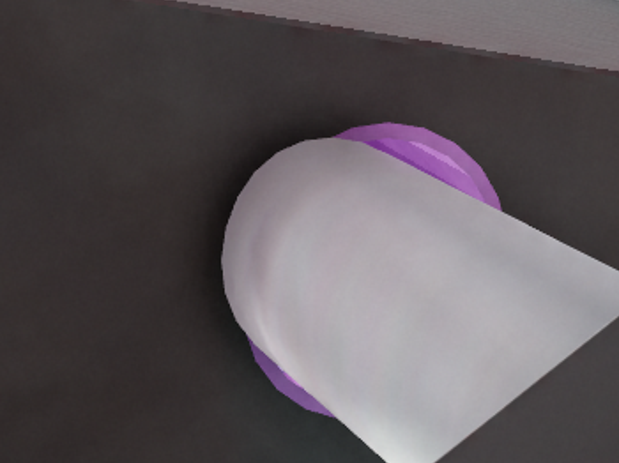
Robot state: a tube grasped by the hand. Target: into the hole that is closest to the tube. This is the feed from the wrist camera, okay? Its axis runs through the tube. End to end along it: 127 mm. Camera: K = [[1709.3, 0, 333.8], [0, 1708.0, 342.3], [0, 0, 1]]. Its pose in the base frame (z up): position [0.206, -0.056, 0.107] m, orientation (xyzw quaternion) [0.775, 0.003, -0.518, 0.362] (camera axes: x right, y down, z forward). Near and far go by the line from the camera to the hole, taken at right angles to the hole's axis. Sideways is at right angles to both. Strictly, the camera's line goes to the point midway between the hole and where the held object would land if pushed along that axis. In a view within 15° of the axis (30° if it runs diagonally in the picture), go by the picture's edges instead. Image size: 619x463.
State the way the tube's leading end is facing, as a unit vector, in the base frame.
[-0.99, -0.14, -0.05]

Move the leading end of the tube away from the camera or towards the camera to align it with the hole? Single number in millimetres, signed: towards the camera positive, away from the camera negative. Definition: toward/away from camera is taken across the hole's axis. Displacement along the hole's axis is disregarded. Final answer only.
-8

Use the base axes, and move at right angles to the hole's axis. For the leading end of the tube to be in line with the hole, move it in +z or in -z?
-z

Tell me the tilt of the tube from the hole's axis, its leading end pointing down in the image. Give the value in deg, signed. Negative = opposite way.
1

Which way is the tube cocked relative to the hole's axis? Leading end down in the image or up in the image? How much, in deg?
Down, 1°

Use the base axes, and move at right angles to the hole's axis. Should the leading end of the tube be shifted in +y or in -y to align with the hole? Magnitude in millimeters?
-y, 7 mm

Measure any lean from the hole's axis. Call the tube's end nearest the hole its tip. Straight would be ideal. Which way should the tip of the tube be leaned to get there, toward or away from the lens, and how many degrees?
Toward the lens, 9°

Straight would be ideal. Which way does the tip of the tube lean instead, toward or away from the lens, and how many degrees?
Away from the lens, 9°

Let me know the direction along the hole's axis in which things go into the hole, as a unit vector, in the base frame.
[-1.00, 0.00, 0.00]

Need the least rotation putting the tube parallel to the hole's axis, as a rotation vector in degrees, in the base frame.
[0, 3, -8]
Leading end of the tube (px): (328, 253)
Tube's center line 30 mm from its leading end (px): (489, 364)
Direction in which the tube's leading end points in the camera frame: [-0.37, -0.30, 0.88]
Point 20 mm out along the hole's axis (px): (505, 365)
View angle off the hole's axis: 37°
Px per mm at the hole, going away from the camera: 9.2
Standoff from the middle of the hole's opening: 3 mm
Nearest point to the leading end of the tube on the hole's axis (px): (397, 288)
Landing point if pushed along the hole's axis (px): (312, 242)
